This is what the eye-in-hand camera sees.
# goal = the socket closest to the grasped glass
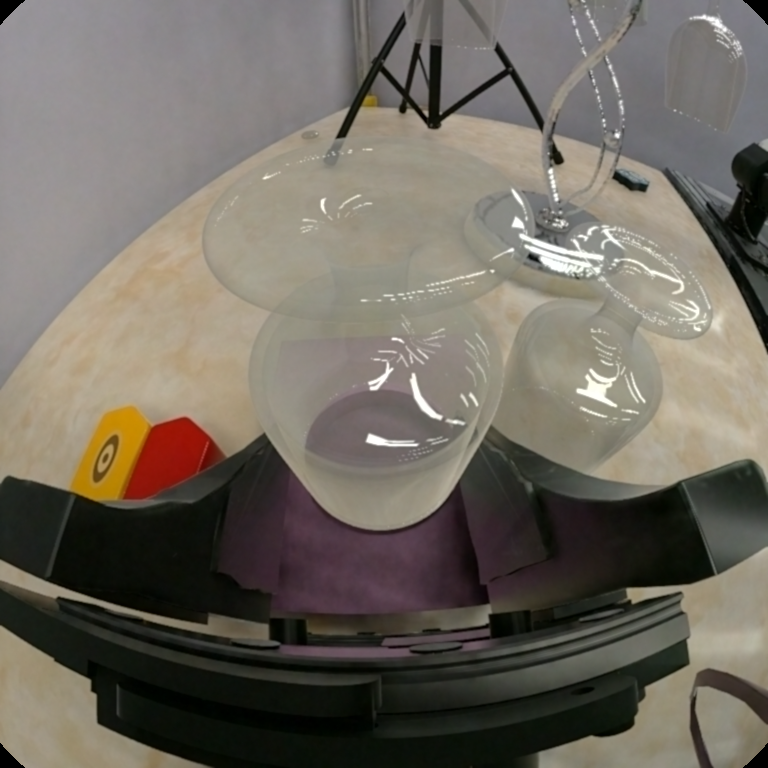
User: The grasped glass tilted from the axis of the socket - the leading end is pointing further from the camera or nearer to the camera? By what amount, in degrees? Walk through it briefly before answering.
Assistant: If it were straight, the grasped glass would be seen about 25° from end-on
It's seen about 21° from end-on
Its tail end leans 25 - 21 = 4° nearer to the camera, so its leading end points further from the camera
Final answer: Further, 4 degrees
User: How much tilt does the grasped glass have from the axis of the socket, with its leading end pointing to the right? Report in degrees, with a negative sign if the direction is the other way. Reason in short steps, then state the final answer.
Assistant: Leading end at [380, 449]
50 mm back along its center line: [376, 387]
If it were straight, that would be at [375, 378]
The difference has a component of 0.1 px to the right
At about 3.35 px/mm, that's 0.1 / 3.35 = 0.0 mm
Its tail end leans asin(0.0 / 50) = 0° that way
Final answer: 0
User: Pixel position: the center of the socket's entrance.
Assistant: [379, 455]
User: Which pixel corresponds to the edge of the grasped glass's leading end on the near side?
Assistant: [386, 529]
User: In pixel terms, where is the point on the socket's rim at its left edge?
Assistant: [300, 460]
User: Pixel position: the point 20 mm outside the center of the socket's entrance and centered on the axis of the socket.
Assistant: [377, 434]
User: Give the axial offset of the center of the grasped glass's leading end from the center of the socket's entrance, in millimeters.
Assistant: 4.9 mm
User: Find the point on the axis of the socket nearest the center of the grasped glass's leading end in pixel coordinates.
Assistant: [379, 451]
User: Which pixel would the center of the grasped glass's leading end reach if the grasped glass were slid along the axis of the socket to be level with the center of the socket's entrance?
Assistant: [380, 454]
